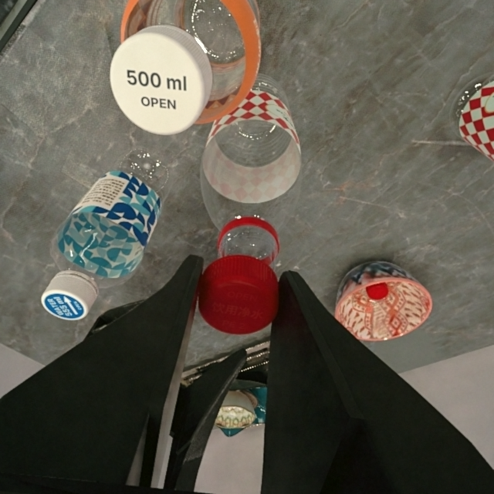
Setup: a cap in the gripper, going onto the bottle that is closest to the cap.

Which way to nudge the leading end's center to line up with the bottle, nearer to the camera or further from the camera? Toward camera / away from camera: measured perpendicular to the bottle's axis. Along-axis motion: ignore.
further
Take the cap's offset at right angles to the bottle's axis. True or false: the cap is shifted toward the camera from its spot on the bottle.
True
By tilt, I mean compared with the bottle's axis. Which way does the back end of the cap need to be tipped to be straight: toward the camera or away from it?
The back end needs to be tipped away from the camera.
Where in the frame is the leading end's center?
(239, 285)
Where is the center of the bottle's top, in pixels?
(247, 266)
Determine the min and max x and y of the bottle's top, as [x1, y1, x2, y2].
[220, 244, 275, 285]
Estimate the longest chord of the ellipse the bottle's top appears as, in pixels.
56
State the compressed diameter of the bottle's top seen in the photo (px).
41
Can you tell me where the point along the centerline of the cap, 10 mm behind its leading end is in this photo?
(238, 305)
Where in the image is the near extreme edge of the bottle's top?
(249, 243)
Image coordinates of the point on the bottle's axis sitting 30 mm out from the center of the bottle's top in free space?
(245, 322)
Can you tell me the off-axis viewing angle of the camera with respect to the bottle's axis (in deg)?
42
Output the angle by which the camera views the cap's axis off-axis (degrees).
42
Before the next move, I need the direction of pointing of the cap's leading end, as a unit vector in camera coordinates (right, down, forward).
[0.02, -0.58, 0.82]
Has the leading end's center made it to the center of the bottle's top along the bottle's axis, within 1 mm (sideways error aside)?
no
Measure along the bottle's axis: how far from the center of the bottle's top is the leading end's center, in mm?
19.2 mm
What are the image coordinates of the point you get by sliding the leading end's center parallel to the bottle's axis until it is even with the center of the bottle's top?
(241, 252)
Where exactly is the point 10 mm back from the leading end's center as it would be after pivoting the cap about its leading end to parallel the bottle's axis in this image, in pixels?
(238, 306)
